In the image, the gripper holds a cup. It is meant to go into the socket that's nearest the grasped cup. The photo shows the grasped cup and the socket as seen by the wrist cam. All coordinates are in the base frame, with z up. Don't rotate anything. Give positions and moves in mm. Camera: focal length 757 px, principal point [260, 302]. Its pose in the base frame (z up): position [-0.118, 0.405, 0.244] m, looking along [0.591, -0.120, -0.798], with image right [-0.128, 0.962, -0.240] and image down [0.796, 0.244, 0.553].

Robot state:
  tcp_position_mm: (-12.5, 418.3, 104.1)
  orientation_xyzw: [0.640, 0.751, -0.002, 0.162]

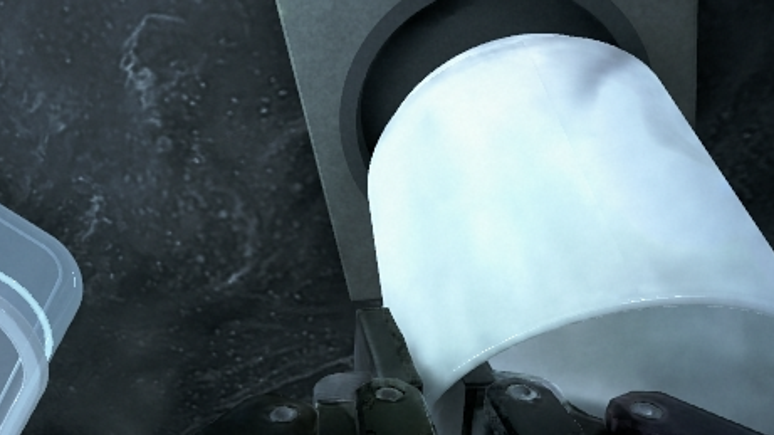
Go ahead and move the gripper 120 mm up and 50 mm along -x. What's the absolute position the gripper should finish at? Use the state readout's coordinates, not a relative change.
(-62.5, 418.3, 224.1)
